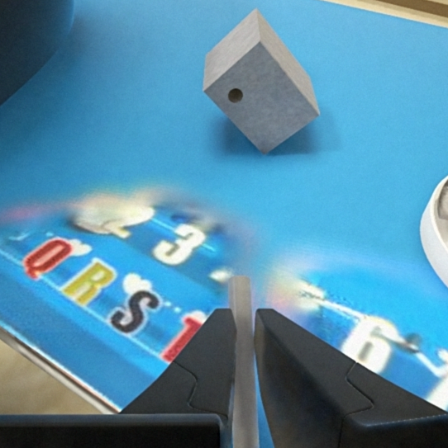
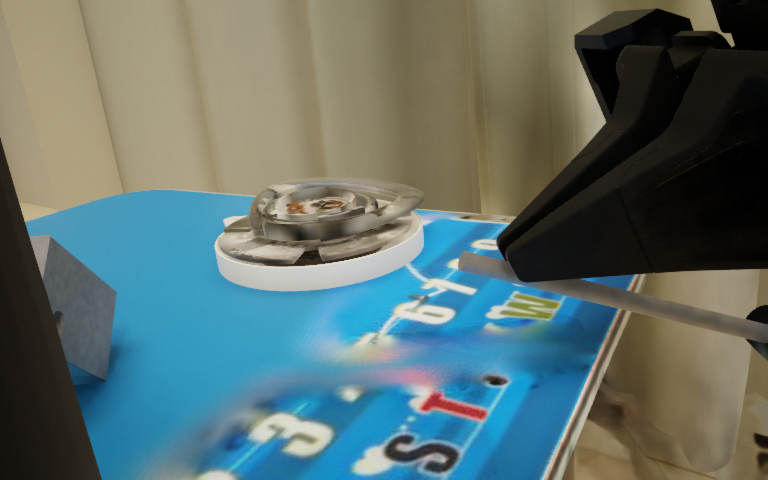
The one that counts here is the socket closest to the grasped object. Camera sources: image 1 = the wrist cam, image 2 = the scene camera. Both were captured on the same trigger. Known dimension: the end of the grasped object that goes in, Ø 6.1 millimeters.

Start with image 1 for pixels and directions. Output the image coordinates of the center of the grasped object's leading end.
(239, 278)
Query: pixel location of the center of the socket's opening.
(235, 95)
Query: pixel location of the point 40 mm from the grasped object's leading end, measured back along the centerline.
(246, 438)
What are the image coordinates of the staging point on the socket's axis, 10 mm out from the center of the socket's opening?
(235, 106)
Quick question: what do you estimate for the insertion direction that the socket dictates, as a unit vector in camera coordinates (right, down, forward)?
[0.04, -0.73, 0.69]
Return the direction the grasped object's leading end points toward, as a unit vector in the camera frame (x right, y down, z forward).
[-0.01, -0.92, 0.39]
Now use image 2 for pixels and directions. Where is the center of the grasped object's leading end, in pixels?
(461, 260)
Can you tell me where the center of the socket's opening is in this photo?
(58, 322)
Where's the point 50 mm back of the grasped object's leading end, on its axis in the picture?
(612, 296)
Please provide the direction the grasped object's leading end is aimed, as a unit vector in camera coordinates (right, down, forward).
[-0.96, -0.23, -0.17]
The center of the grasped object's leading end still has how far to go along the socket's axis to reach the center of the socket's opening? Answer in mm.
121.3 mm
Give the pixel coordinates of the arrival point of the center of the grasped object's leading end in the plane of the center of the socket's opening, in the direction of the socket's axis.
(49, 298)
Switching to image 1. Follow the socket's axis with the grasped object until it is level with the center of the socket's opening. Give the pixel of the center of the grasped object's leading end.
(234, 78)
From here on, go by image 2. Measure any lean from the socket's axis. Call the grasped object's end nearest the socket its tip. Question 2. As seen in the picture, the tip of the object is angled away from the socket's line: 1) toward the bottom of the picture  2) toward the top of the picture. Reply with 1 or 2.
2
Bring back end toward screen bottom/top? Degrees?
Toward screen top, 18°
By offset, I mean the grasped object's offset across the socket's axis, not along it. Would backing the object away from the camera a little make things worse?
No
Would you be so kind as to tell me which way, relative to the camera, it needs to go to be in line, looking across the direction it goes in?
Away from the camera
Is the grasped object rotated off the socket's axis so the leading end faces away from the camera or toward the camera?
toward
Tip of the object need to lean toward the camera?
No
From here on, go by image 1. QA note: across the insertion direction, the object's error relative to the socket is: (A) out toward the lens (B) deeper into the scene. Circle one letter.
A
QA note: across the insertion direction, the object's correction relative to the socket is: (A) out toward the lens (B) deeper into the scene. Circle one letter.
B
